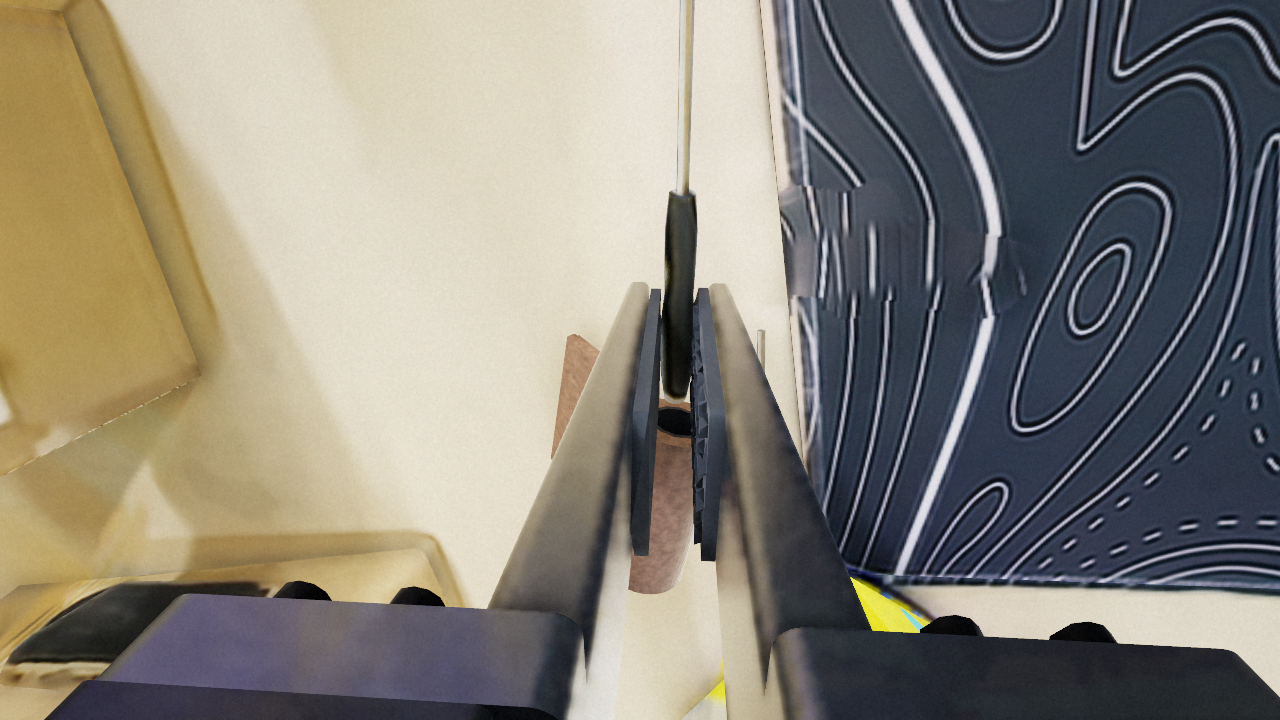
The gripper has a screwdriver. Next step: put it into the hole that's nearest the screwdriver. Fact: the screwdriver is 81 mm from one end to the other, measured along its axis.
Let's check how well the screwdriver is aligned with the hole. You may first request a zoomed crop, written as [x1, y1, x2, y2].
[550, 260, 790, 500]
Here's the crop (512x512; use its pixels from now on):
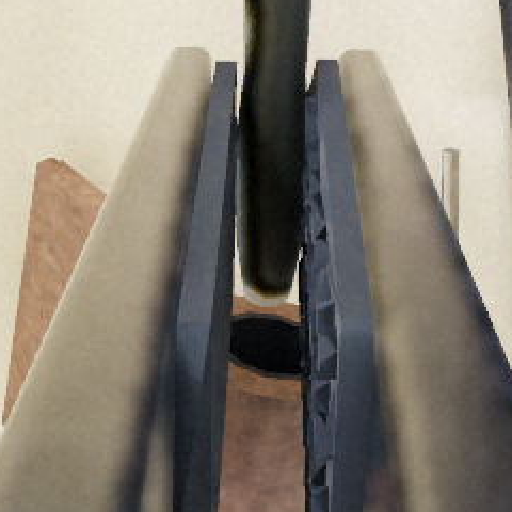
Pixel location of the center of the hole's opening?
x=273, y=344
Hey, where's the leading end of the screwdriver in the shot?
x=266, y=291
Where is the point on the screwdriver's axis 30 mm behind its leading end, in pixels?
x=275, y=38
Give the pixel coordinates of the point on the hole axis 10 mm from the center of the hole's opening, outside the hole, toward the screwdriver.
x=293, y=263
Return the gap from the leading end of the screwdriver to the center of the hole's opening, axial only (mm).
6.1 mm
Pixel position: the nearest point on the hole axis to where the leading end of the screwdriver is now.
x=285, y=295
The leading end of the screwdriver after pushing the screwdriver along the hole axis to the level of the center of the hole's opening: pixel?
x=255, y=340
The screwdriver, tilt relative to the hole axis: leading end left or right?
right
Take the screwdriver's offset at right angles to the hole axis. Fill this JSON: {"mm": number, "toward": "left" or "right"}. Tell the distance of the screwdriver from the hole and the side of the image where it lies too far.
{"mm": 2.0, "toward": "left"}
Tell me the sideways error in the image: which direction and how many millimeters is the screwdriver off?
Left, 2.0 mm
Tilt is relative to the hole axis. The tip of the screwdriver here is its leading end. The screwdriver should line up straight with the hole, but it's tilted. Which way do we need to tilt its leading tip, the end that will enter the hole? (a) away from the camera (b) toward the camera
b
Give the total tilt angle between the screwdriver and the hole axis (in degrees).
16°
